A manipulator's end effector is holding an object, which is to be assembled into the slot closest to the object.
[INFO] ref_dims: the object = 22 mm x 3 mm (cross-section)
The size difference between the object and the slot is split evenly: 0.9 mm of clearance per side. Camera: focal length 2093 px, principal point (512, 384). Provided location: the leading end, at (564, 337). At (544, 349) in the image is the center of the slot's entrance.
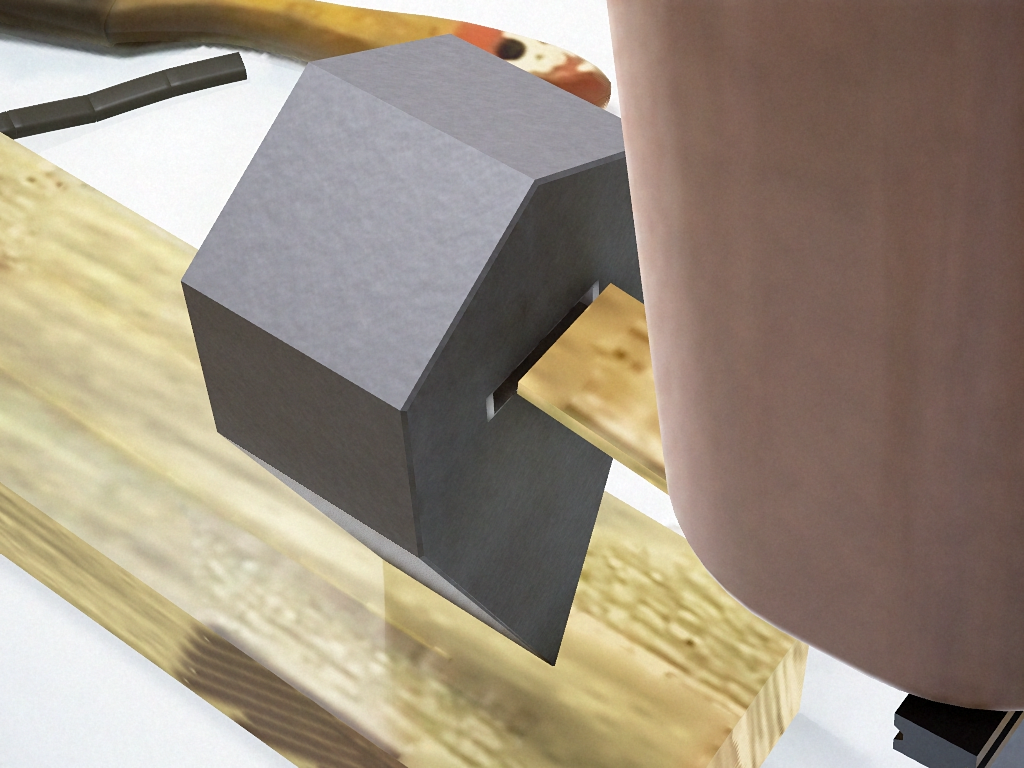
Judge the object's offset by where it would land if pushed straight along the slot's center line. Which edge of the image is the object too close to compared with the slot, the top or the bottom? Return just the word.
top
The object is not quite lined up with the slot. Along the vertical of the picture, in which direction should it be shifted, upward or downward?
Downward
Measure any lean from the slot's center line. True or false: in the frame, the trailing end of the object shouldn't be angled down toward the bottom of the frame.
True
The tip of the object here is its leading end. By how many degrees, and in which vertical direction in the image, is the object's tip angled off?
4.2° up
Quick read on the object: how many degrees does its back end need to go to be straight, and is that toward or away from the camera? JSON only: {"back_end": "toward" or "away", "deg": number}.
{"back_end": "toward", "deg": 6.0}
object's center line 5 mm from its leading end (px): (592, 356)
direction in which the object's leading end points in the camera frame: [-0.79, -0.53, 0.29]
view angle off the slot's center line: 67.3°
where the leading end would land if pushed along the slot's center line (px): (551, 330)
